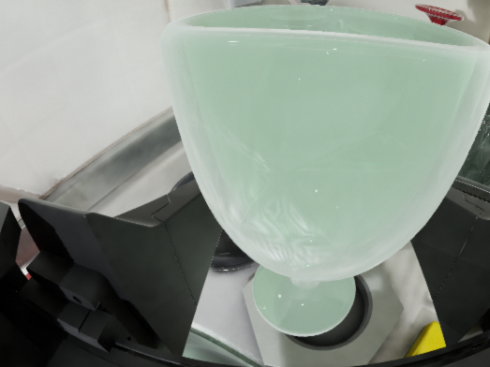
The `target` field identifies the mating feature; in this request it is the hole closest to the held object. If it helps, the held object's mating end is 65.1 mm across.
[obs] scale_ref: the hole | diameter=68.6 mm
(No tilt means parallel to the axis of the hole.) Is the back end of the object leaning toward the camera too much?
No
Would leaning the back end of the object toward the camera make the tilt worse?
No
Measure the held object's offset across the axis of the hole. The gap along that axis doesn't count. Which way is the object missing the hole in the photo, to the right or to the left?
It's missing it to the left.
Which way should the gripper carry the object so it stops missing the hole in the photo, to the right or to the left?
It should carry it to the right.
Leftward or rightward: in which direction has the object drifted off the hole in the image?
Leftward
